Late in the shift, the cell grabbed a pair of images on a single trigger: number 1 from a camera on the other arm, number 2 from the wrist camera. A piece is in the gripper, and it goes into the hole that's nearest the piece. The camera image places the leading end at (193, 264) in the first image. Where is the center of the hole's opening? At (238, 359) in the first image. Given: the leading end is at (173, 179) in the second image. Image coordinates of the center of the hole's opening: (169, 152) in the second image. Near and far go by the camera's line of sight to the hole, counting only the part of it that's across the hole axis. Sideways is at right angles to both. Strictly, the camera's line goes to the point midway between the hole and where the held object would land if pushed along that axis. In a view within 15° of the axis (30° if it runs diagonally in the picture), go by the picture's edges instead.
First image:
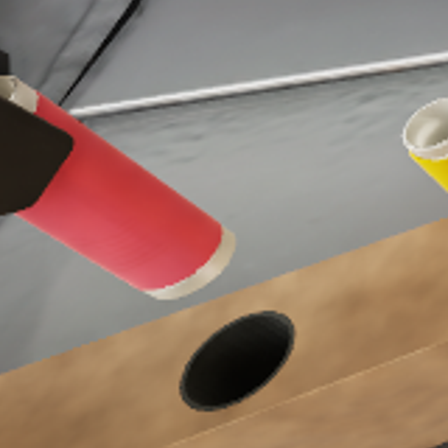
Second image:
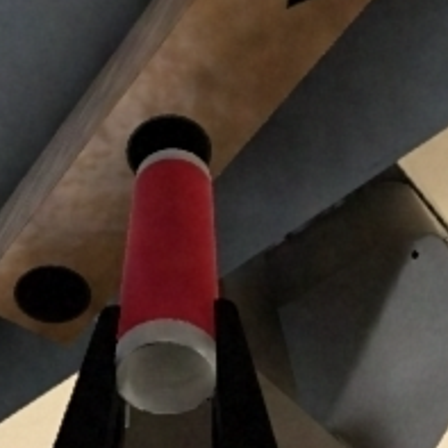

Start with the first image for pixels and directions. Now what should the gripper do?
Swing the piece's back end 3.2 deg toward the camera, pivoting on its leading end. Move the piece 10.4 mm down in the image. Then guide it straight in.
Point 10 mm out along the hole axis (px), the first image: (208, 342)
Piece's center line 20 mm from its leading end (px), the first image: (123, 217)
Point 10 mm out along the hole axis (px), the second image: (170, 171)
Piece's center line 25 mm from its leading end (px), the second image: (170, 248)
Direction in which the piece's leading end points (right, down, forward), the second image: [0.01, -0.48, 0.88]
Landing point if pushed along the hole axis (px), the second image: (169, 118)
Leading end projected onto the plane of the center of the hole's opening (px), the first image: (282, 321)
